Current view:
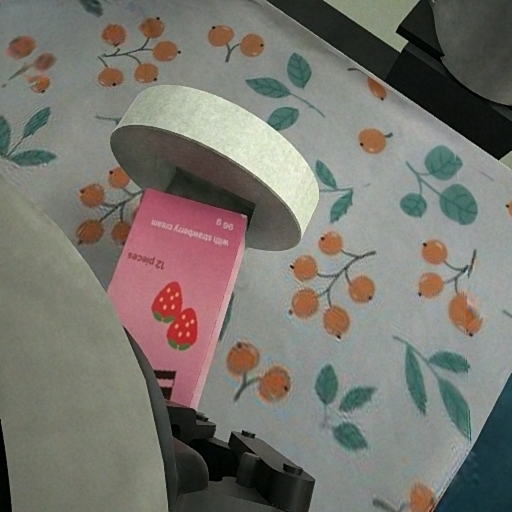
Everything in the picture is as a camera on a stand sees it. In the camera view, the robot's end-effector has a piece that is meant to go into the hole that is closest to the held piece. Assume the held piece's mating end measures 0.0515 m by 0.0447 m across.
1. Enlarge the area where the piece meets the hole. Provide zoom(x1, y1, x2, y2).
zoom(60, 120, 350, 410)
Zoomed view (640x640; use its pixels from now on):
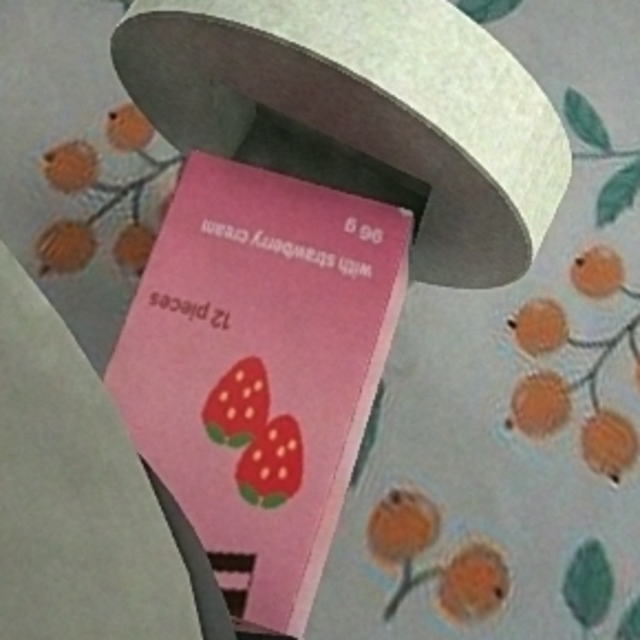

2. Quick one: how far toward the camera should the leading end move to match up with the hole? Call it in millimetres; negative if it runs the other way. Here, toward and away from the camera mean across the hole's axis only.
+3

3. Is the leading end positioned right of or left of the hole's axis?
Right

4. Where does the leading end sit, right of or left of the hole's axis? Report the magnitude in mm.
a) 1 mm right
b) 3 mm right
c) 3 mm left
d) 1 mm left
b

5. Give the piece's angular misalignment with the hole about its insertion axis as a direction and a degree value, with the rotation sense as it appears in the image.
anticlockwise 5 deg
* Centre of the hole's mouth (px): [319, 173]
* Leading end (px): [310, 214]
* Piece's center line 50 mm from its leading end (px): [241, 414]

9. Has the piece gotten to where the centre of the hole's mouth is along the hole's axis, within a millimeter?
No
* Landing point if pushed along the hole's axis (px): [328, 182]
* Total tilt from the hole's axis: 9°
